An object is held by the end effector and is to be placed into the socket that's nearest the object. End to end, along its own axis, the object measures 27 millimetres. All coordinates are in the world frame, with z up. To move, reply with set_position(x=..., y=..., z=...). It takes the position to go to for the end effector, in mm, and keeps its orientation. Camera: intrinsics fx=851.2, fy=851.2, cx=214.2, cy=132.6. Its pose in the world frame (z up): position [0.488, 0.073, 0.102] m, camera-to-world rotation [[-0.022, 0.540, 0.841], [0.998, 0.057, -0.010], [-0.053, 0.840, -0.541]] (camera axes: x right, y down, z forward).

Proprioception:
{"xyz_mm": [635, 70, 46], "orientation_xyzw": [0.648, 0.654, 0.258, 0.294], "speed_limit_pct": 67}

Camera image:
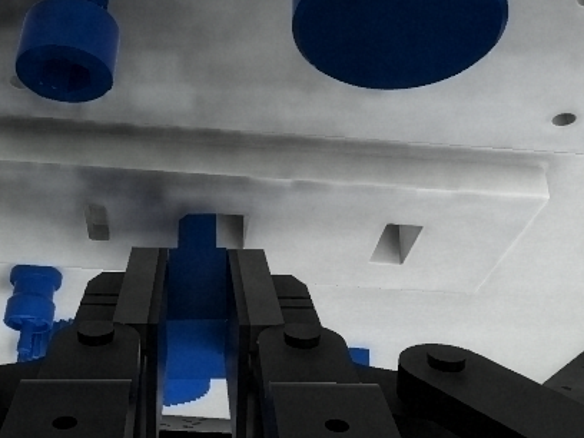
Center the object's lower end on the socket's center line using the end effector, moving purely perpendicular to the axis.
set_position(x=638, y=75, z=46)

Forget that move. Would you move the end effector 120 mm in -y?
set_position(x=635, y=-50, z=46)
